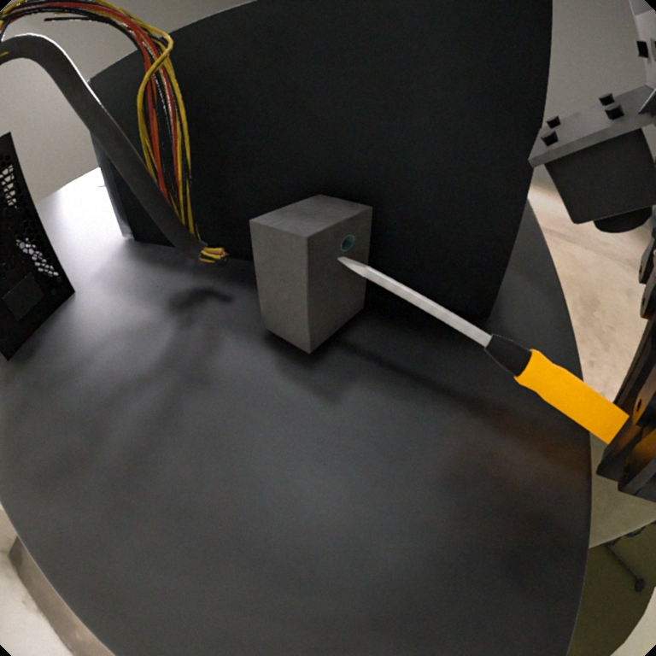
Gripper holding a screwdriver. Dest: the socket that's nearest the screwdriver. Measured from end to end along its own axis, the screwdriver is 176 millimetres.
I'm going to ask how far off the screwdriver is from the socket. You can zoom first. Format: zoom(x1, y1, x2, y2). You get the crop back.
zoom(290, 210, 390, 310)
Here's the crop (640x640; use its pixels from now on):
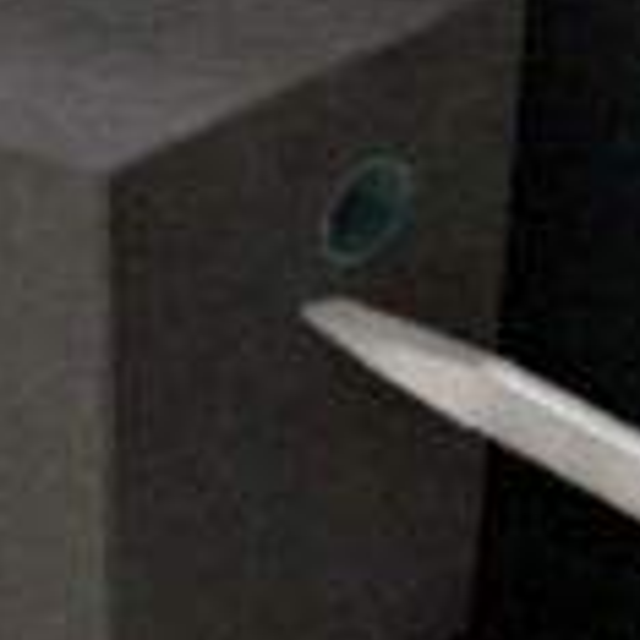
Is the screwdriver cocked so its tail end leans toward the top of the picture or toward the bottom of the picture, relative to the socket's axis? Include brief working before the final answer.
Leading end at [322, 307]
20 mm back along its center line: [567, 436]
If it were straight, that would be at [570, 400]
The difference has a component of 36.4 px toward the bottom of the picture
At about 15.01 px/mm, that's 36.4 / 15.01 = 2.4 mm
Its tail end leans asin(2.4 / 20) = 7° that way, so its leading end points toward the top of the picture
=> Down
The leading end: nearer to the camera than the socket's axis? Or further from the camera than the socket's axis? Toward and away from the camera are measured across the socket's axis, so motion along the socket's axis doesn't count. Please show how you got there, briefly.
Leading end at [322, 307], socket at [366, 210]
Gap along the axis ≈ 0.6 mm
Pushed straight in, it lands at [315, 305]
Its miss has a component of 16.9 px nearer to the camera
Scale that way ≈ 7.16 px/mm
Offset = 16.9 / 7.16 = 2.4 mm
=> Nearer
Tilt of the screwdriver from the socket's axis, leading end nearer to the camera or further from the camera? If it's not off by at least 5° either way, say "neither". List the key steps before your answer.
If it were straight, the screwdriver would be seen about 60° from end-on
It's seen about 67° from end-on
Its tail end leans 67 - 60 = 7° further from the camera, so its leading end points nearer to the camera
=> Nearer
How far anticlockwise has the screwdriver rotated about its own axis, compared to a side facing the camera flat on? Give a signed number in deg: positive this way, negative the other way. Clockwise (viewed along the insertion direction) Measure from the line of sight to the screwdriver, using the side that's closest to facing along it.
17
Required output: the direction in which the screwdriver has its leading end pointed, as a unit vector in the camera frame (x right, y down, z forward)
[-0.80, -0.50, 0.32]
